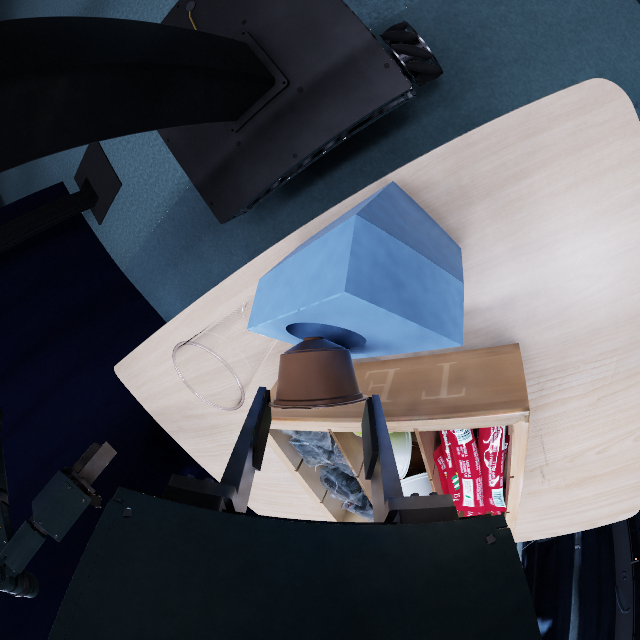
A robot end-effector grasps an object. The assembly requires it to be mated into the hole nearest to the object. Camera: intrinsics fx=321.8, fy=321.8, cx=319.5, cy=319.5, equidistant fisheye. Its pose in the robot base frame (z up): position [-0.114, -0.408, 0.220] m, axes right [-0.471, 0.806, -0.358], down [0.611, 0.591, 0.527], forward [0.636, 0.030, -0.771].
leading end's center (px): (313, 337)
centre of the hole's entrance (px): (325, 336)
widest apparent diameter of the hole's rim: 81 px
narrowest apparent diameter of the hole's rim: 21 px
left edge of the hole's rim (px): (285, 328)
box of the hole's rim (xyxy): [285, 322, 366, 347]
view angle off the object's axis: 85°
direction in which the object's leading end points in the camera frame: [-0.08, -0.99, 0.14]
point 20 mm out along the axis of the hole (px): (319, 371)
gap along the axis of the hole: 2 mm
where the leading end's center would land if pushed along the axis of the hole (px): (314, 334)
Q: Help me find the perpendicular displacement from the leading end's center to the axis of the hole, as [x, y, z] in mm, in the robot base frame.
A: [-3.1, 5.6, -1.1]
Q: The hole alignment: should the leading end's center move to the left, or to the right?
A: right
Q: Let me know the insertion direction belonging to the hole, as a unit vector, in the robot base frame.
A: [-0.47, -0.41, -0.78]
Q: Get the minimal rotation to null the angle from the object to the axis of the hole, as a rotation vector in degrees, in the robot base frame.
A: [15, -6, -6]
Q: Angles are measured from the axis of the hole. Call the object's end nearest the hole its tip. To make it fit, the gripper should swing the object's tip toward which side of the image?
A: Right
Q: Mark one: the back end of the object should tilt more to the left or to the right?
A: left
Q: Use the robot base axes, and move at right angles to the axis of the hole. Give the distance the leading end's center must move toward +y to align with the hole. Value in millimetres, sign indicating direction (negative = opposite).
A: 6
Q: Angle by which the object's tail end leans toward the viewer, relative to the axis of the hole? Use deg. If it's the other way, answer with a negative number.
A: -9
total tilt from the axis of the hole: 17°
